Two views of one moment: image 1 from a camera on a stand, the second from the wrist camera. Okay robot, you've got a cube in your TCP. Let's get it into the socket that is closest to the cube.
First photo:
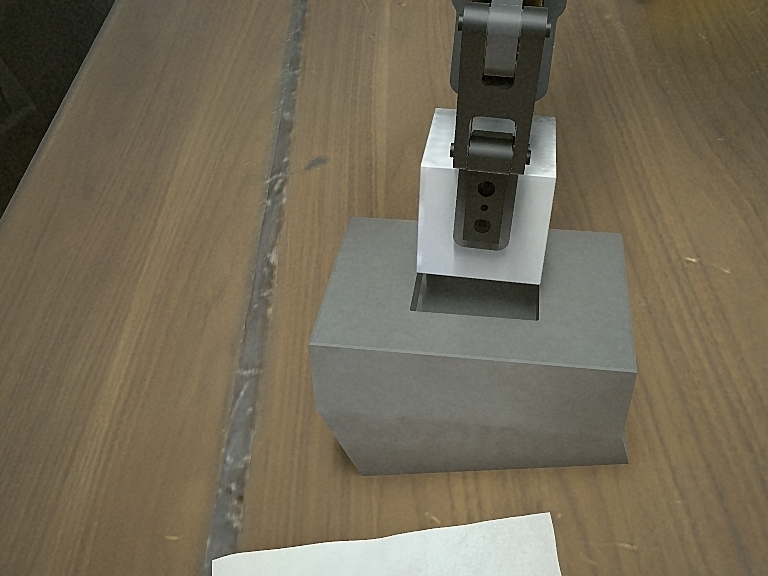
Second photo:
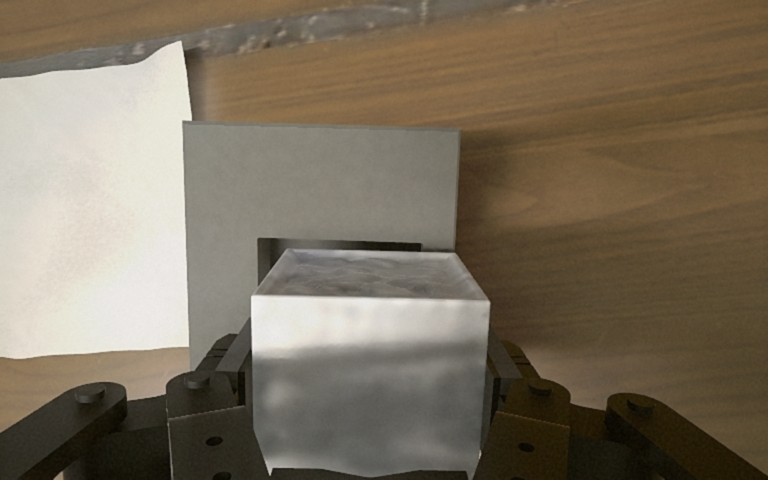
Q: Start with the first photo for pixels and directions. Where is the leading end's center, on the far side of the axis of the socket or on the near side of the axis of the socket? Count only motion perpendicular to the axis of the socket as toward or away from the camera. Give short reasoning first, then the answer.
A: The first photo: leading end at (481, 244), socket at (478, 274)
The second photo: leading end at (369, 327), socket at (338, 316)
Let g be the gap along the axis, d the offset away from the first photo's camera, and s the offset to the right in the first photo
s ≈ 0.9 mm
In the first photo it looks 13.3 mm out along the axis: 0.78 g + 0.62 d = 13.3
In the second photo it looks 10.6 mm across the axis (right is positive): 0.93 d + 0.37 s = 10.6
Solving: g = 8.3 mm, d = 11.0 mm
Answer: Far side

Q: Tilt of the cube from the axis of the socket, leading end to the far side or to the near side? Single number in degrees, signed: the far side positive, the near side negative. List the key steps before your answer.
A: Leading end at (481, 244)
10 mm back along its center line: (483, 224)
If it were straight, that would be at (482, 225)
The difference has a component of 0.8 px to the far side
At about 1.33 px/mm, that's 0.8 / 1.33 = 0.6 mm
Its tail end leans asin(0.6 / 10) = 3° that way, so its leading end points to the near side
Answer: -3
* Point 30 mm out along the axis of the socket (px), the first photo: (480, 217)
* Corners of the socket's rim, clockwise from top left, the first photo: (425, 233), (540, 240), (538, 320), (409, 310)
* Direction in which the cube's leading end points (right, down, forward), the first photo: [-0.01, 0.80, 0.59]
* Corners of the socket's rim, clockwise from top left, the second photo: (257, 237), (423, 243), (417, 393), (258, 386)
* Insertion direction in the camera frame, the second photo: [0.03, -0.16, 0.99]
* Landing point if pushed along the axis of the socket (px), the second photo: (371, 319)
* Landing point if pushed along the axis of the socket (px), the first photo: (480, 258)
